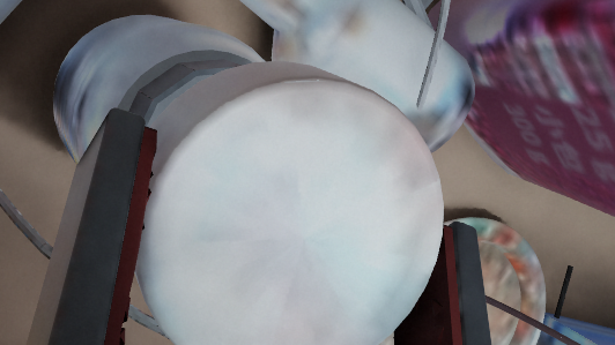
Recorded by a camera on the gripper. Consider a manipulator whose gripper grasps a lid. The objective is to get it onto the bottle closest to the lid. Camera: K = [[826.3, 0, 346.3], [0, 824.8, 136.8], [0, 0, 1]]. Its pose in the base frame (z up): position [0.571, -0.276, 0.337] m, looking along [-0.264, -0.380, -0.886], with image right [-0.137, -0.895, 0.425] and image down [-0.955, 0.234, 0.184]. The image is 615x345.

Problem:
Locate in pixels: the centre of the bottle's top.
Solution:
[225, 159]
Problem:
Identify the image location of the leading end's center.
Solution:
[267, 201]
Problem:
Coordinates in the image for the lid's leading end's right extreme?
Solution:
[397, 187]
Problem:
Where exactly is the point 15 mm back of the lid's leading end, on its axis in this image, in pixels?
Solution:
[294, 228]
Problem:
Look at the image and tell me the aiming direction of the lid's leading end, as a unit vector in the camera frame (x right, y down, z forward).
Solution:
[-0.37, -0.22, 0.90]
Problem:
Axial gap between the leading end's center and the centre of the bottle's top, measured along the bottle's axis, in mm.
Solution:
52.2 mm
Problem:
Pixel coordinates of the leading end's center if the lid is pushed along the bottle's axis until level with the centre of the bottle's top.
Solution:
[192, 145]
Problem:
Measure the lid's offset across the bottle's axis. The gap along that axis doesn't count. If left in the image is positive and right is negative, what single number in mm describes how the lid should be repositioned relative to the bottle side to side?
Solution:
-7.9 mm
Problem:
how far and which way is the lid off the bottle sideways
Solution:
7.9 mm left
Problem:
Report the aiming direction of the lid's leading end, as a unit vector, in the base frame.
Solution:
[0.03, -0.06, -1.00]
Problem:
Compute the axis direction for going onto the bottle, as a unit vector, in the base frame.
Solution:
[0.00, 0.00, -1.00]
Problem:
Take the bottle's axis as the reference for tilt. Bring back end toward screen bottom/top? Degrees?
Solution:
Toward screen top, 2°
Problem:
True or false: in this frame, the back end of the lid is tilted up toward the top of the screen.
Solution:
False
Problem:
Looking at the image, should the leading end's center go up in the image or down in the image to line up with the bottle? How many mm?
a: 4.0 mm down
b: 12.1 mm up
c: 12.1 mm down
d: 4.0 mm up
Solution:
a
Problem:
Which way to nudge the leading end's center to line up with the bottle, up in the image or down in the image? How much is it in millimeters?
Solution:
Down, 4.0 mm
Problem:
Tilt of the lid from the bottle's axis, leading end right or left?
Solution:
Right
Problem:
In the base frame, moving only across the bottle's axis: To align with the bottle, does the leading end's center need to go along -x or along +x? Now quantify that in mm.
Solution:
-x, 5.2 mm
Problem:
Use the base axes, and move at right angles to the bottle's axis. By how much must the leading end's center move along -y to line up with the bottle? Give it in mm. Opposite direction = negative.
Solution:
7.2
